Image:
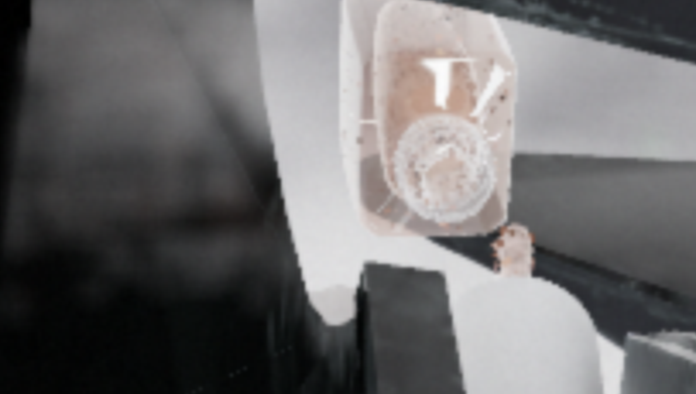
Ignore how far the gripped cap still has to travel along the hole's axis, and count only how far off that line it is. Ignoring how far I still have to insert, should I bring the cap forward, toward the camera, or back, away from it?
I should bring it back.

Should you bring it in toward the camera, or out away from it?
Out away from it

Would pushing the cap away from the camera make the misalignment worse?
No

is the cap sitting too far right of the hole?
yes

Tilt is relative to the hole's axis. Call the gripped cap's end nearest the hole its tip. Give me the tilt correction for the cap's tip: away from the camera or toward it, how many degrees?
Toward the camera, 4°

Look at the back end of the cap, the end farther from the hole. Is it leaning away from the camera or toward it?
Toward it

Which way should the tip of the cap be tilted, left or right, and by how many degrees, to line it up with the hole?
Left, 8 degrees
